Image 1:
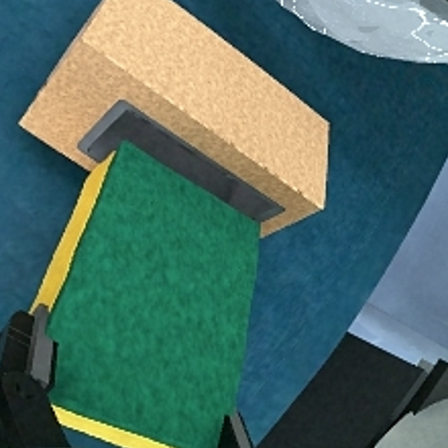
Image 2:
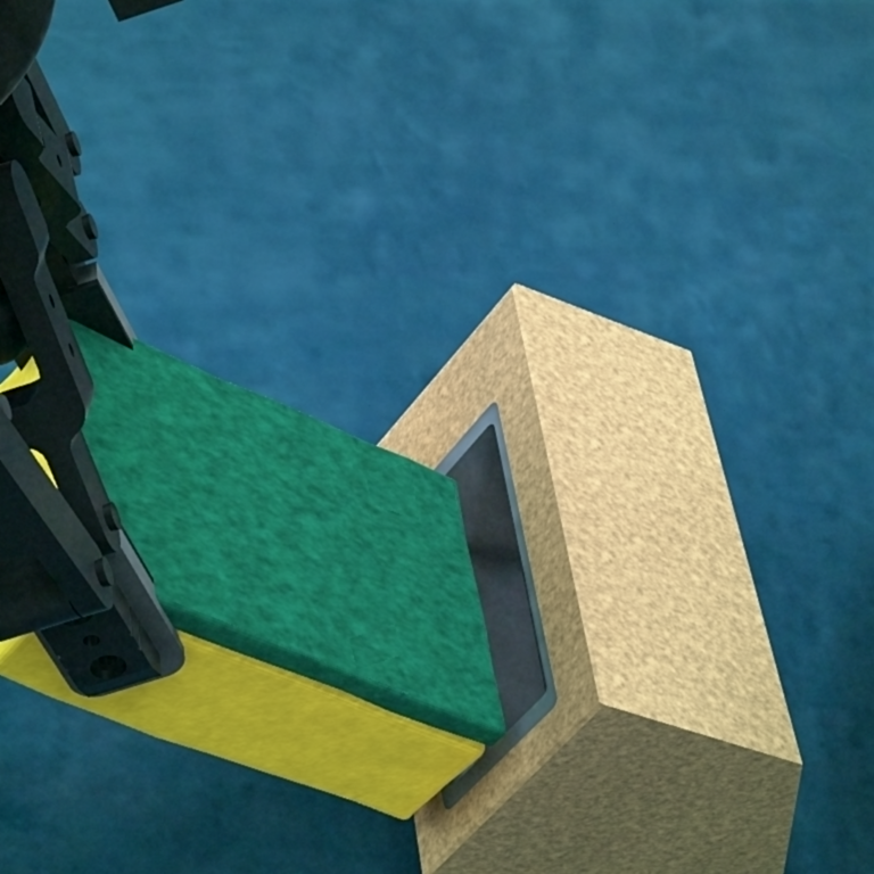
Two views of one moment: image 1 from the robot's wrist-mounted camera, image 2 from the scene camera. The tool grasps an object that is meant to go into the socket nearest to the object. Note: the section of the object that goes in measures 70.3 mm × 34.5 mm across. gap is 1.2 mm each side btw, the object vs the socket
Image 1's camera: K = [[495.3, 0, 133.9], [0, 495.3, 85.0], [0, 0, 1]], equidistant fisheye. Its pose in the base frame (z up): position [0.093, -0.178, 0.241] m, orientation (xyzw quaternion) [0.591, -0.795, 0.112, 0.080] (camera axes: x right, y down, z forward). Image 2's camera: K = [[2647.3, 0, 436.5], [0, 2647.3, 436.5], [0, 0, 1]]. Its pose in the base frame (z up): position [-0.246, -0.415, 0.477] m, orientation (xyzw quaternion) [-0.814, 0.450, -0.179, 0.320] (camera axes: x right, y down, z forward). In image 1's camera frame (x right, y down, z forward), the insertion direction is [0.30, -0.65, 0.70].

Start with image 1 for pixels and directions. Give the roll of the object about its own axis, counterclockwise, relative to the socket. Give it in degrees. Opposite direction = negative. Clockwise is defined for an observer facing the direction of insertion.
+1.4
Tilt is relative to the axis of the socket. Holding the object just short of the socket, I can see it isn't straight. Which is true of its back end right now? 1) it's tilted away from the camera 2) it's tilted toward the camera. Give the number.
2
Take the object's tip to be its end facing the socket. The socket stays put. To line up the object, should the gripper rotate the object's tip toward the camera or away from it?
Rotate the tip 5.0° toward the camera.
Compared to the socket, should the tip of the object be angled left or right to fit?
Right.
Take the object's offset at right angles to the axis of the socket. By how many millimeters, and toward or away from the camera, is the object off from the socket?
12 mm away from the camera.
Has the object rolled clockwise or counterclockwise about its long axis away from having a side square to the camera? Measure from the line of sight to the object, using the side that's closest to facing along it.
Clockwise
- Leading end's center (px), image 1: (173, 200)
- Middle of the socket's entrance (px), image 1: (179, 179)
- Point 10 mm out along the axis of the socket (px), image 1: (172, 199)
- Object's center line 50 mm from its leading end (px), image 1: (144, 304)
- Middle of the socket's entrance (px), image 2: (469, 602)
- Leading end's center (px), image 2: (435, 648)
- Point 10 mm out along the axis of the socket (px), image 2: (429, 590)
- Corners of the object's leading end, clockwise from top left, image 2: (366, 570), (461, 478), (512, 735), (408, 827)
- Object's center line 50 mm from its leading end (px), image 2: (237, 569)
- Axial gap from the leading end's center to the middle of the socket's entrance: 0.3 cm
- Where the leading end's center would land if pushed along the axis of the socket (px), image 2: (446, 651)
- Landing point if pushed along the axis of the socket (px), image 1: (175, 195)
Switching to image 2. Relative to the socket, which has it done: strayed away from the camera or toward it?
away
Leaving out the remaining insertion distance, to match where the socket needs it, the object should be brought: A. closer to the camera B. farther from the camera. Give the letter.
A
